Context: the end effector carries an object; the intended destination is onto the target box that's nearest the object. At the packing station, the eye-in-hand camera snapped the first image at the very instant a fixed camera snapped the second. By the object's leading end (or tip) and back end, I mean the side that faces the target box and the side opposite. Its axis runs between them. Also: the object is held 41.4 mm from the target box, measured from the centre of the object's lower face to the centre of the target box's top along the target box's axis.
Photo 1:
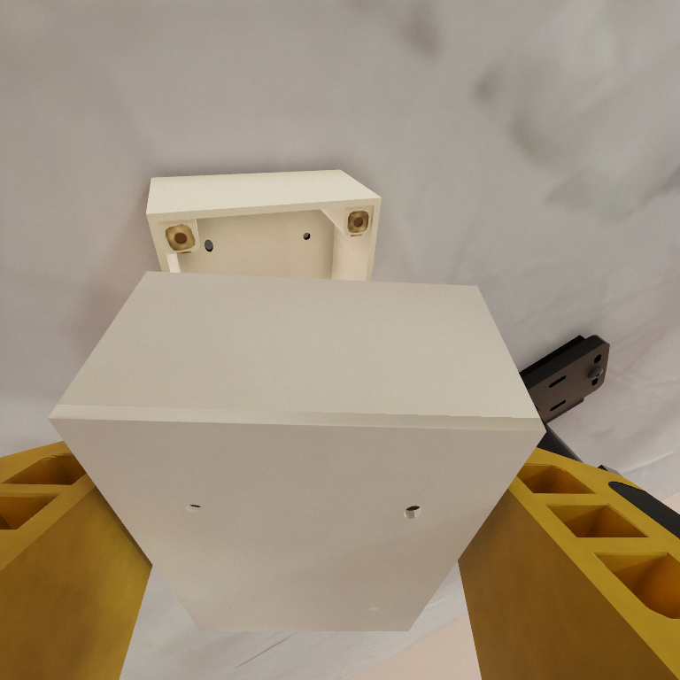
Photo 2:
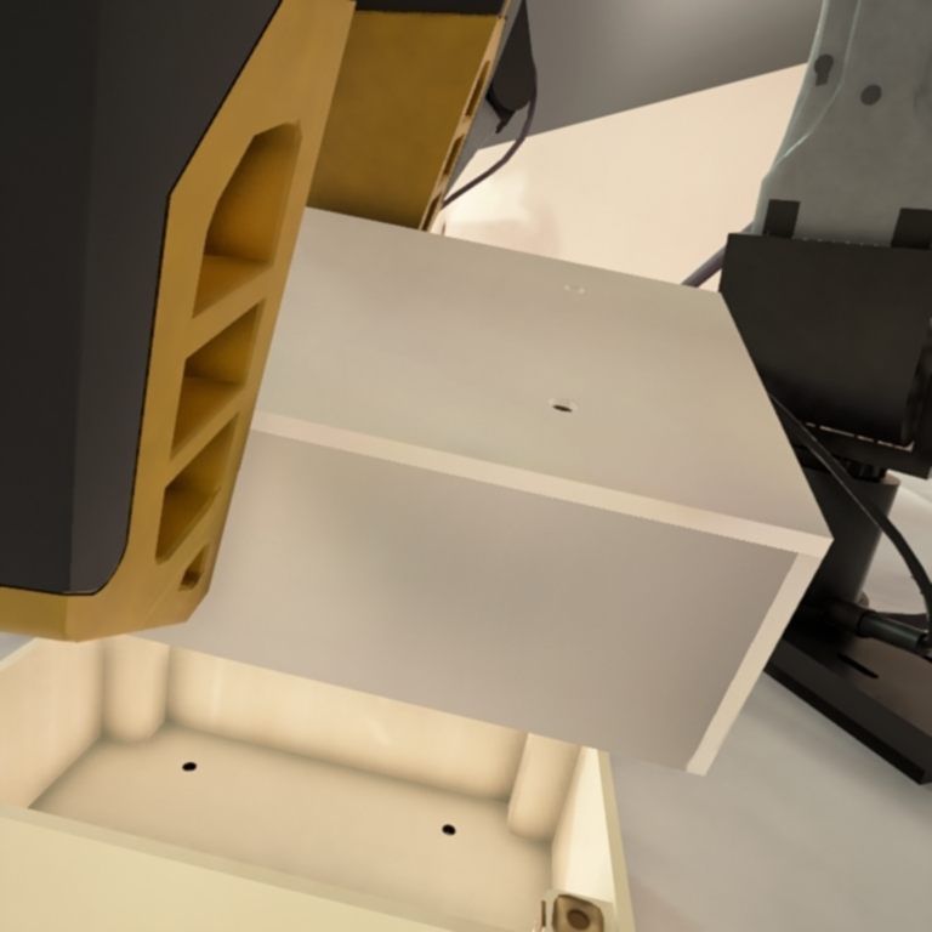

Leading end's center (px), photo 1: [312, 437]
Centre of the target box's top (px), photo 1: [282, 350]
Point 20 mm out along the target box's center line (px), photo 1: [296, 387]
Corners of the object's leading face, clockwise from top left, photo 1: [146, 271], [477, 285], [395, 521], [224, 518]
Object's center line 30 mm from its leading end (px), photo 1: [306, 544]
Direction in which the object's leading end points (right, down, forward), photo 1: [-0.01, -0.65, 0.76]
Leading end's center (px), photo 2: [339, 501]
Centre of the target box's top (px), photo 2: [307, 718]
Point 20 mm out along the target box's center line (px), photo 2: [322, 617]
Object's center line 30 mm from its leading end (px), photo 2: [350, 329]
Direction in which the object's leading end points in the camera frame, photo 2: [-0.15, 0.82, 0.56]
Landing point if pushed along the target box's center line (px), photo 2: [306, 721]
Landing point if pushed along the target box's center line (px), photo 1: [280, 351]

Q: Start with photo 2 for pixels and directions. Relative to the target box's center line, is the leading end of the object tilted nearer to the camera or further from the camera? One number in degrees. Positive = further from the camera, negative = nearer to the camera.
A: 19

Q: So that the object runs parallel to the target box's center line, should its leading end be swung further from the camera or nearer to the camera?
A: Nearer

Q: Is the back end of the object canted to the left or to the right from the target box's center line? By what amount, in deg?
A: Left, 4°

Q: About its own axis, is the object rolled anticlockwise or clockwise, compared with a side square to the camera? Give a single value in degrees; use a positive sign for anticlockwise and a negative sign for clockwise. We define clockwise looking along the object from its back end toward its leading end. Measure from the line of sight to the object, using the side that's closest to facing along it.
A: -16

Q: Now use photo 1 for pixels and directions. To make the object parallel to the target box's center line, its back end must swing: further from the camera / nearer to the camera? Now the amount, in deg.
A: Further, 4°

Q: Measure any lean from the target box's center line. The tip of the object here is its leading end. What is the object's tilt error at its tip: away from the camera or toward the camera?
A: The tip is off by 4° away from the camera.
